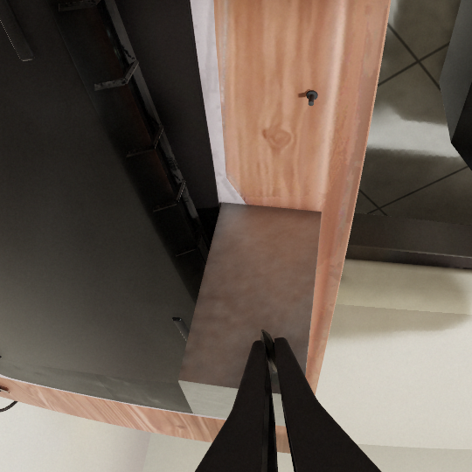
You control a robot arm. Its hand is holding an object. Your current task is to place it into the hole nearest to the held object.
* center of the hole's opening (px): (279,377)
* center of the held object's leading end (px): (279,367)
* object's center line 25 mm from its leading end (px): (264,335)
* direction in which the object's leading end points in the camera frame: [0.18, 0.58, 0.79]
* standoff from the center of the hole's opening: 17.9 mm
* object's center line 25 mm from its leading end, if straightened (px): (280,332)
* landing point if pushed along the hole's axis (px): (279,386)
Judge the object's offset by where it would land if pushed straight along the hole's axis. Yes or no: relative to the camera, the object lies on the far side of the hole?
No
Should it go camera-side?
No.
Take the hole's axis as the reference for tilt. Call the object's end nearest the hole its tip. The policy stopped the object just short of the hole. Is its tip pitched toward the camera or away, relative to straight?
Its tip is pitched away from the camera.
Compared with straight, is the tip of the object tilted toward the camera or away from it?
The tip is tilted 1.7° away from the camera.
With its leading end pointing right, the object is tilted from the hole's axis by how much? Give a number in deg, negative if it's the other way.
10.4
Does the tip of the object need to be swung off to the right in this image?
No.
